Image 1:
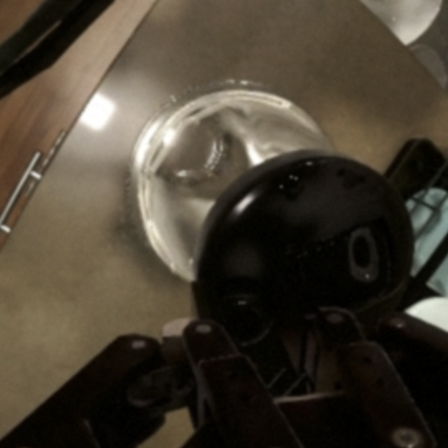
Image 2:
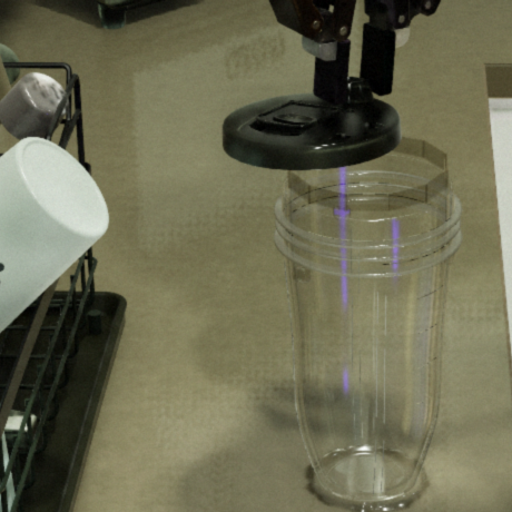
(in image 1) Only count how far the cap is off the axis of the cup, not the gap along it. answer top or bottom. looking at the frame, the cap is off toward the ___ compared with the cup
bottom
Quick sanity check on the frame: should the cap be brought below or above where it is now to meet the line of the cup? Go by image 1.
Above
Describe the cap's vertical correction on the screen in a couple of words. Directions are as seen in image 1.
Move it up
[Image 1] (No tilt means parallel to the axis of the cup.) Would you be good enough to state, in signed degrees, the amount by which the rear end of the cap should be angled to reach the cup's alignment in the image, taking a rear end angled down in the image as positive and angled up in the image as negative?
-4.1°
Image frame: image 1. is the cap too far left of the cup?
no
